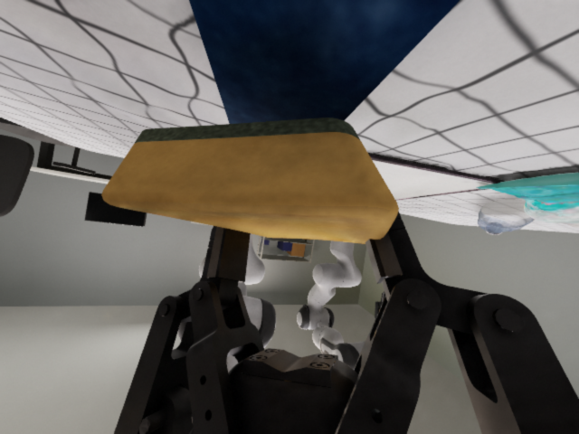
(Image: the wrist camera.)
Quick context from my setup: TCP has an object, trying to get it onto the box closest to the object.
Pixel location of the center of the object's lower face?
x=286, y=180
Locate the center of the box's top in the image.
x=281, y=116
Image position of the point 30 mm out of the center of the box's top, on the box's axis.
x=271, y=179
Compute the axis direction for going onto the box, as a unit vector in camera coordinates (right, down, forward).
[0.15, -0.99, 0.01]
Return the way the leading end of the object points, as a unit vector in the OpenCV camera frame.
[0.09, -0.98, 0.17]
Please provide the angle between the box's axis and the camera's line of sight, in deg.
61°
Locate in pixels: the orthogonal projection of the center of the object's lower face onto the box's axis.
x=272, y=172
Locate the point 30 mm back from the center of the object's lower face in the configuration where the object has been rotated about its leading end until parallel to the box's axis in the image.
x=278, y=235
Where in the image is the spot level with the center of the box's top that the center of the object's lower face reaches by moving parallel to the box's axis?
x=294, y=132
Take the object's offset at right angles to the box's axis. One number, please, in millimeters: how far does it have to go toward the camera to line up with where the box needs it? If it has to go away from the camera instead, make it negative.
+13.8 mm
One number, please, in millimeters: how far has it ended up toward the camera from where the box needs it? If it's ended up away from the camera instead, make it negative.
-13.8 mm
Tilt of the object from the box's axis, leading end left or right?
left
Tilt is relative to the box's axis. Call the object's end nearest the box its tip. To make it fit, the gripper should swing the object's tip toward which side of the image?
Right
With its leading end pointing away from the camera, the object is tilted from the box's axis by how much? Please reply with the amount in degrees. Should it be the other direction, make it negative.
9
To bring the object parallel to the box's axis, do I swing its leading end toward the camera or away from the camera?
toward
